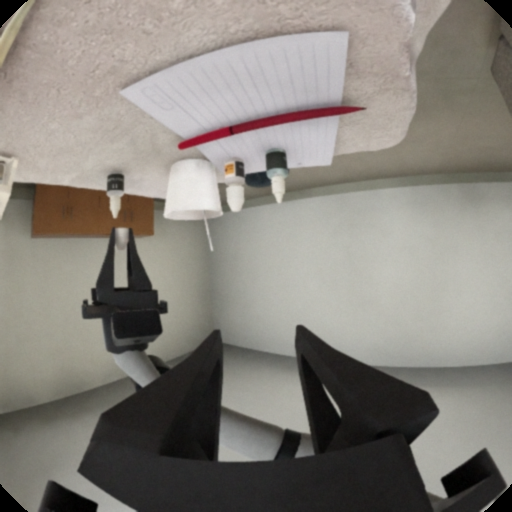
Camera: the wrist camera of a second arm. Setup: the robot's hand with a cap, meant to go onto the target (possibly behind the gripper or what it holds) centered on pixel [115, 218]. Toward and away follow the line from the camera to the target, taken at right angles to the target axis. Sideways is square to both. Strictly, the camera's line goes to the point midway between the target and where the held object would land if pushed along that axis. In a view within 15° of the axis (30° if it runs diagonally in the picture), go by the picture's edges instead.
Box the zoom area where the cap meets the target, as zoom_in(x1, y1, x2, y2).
zoom_in(70, 180, 170, 280)
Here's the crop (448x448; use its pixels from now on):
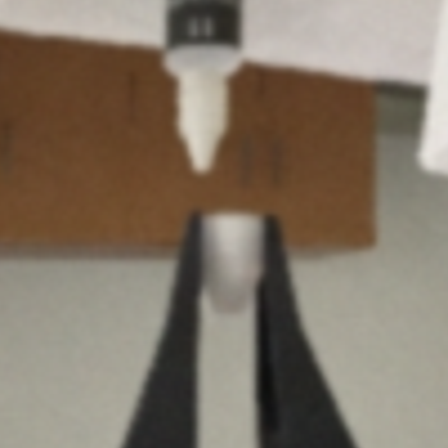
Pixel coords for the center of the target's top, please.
(202, 170)
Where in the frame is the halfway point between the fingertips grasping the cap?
(232, 214)
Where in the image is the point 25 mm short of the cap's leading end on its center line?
(230, 310)
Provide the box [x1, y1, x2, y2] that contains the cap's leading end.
[196, 213, 263, 223]
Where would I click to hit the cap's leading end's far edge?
(229, 223)
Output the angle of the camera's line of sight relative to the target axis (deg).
80 degrees
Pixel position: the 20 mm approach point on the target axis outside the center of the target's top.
(202, 245)
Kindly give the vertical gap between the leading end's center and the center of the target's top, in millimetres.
11.9 mm
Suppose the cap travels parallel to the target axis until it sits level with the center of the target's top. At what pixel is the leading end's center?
(229, 175)
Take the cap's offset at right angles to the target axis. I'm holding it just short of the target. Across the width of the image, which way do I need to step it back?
To the left.
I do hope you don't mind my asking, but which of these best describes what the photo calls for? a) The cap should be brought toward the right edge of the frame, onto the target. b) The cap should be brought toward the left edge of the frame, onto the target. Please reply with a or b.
b
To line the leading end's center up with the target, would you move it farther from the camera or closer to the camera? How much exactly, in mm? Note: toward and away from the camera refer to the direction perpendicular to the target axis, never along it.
Hard to tell from this view: somewhere between 32.0 mm closer and 4.0 mm closer. A closer look or another angle would help.
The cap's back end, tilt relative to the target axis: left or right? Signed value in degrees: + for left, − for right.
1
